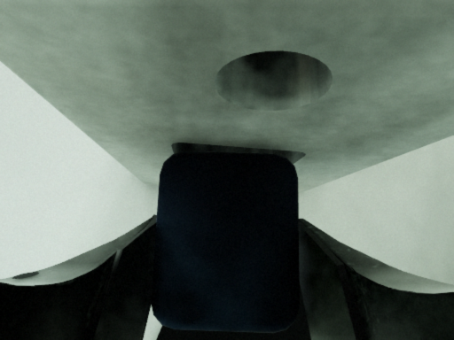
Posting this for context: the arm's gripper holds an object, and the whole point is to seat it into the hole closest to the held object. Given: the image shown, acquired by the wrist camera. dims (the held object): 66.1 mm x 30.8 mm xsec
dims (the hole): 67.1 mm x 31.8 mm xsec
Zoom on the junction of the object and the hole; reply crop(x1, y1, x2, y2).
crop(80, 80, 340, 340)
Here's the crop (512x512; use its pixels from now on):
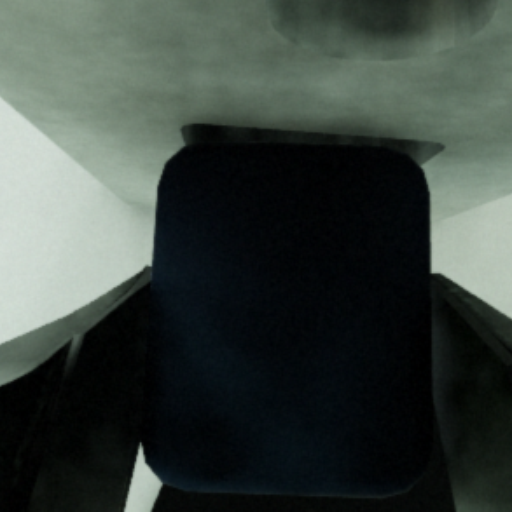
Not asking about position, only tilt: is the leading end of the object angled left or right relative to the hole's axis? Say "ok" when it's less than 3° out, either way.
ok
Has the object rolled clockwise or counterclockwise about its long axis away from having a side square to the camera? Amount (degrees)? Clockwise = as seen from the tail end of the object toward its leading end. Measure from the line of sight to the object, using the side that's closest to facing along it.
0.3° counterclockwise
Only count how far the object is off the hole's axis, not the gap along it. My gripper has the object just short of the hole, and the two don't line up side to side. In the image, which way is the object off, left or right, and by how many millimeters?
Left, 4 mm
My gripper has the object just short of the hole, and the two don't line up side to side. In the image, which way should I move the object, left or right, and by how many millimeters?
Right, 4 mm
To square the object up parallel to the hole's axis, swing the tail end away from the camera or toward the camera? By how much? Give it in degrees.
2.9° toward
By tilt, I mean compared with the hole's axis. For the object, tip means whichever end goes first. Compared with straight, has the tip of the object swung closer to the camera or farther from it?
closer
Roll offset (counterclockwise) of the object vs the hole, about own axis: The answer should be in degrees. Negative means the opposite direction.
5.7
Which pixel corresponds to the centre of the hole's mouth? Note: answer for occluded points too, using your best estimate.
(309, 149)
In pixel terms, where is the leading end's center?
(294, 150)
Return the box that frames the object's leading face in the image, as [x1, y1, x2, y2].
[183, 136, 406, 163]
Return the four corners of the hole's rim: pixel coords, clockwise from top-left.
(177, 121), (453, 142), (413, 171), (188, 155)
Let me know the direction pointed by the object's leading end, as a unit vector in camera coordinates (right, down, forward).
[0.03, -0.99, 0.17]
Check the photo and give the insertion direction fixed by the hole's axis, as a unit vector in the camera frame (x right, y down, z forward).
[0.05, -0.98, 0.21]
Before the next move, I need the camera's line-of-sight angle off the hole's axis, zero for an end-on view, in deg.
74.6
